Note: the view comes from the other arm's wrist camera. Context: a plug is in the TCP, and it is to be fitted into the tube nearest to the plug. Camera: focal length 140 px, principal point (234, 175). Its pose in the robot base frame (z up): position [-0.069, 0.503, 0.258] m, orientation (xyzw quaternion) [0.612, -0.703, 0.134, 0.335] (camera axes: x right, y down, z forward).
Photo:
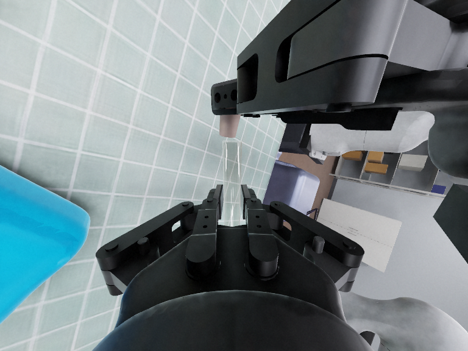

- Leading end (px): (227, 136)
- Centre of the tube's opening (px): (232, 140)
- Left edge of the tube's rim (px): (223, 140)
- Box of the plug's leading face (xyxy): [219, 134, 235, 138]
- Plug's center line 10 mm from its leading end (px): (228, 125)
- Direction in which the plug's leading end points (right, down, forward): [-0.16, 0.90, 0.41]
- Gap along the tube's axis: 4.5 mm
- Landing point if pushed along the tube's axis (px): (227, 141)
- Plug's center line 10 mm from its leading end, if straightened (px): (227, 124)
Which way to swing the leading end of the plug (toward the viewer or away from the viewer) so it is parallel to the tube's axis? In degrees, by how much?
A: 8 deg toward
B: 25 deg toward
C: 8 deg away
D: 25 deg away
A
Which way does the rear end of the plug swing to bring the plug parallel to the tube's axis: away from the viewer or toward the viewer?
Away
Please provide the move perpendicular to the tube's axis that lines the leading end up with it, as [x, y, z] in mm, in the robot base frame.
[-0.2, -6.1, -0.2]
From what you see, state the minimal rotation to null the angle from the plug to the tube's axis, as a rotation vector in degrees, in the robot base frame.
[0, 11, 2]
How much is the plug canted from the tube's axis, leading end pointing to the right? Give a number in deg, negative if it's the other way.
-8
